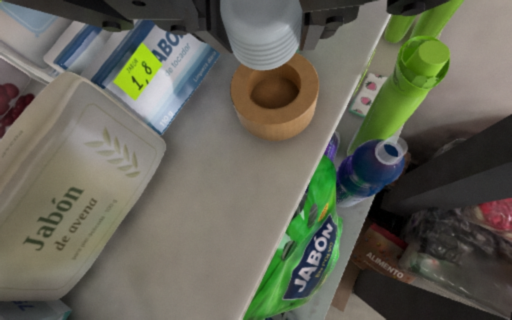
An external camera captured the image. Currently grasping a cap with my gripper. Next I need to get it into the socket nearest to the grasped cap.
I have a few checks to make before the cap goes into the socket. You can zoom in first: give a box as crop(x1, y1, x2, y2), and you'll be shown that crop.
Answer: crop(160, 0, 350, 190)
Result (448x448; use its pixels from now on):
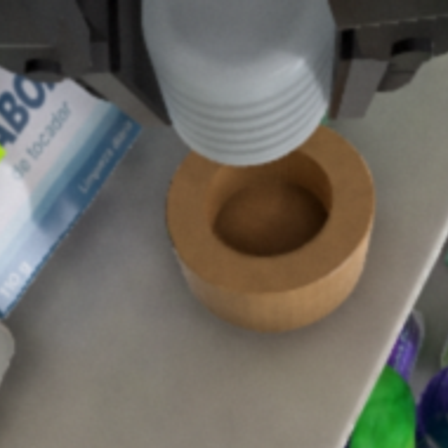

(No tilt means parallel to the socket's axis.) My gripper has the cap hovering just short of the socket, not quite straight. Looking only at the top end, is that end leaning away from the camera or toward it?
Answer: Toward the camera.

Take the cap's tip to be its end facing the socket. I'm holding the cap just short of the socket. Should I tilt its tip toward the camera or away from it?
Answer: Toward the camera.

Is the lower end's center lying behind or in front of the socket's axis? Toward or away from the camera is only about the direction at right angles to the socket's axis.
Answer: in front

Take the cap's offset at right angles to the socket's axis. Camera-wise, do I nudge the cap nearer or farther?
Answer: farther

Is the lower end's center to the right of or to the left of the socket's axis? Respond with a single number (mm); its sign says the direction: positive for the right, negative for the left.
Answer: -1.6

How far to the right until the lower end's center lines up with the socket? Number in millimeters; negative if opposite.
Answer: +1.6
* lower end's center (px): [247, 87]
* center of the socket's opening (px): [267, 199]
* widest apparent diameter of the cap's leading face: 169 px
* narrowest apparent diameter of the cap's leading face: 151 px
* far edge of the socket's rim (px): [261, 146]
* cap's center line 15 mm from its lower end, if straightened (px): [239, 13]
